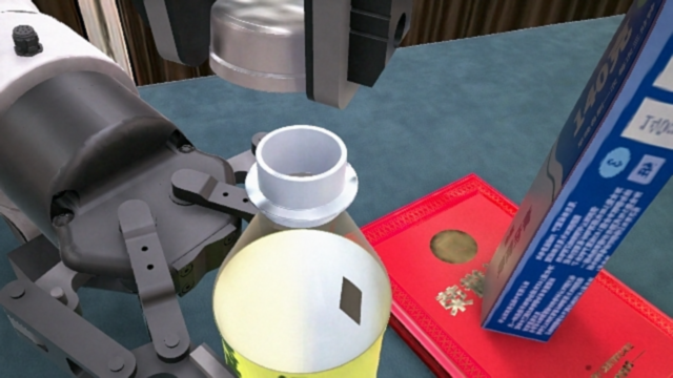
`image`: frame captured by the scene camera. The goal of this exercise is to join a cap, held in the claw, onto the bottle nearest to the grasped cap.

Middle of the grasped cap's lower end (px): [275, 66]
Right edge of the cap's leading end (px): [340, 70]
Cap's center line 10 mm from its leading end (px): [278, 20]
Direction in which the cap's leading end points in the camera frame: [-0.11, 0.83, 0.55]
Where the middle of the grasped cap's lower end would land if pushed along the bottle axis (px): [280, 178]

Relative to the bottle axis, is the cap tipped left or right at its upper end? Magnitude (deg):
Right, 5°

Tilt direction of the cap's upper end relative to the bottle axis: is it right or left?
Right

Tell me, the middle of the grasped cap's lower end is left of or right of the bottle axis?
Left

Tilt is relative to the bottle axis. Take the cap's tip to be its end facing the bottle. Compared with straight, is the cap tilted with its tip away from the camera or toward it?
It's tilted with its tip toward the camera.

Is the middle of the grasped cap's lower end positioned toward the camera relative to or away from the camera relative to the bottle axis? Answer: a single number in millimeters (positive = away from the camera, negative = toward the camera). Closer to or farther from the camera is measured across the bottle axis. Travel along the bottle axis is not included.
-11
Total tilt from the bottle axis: 9°
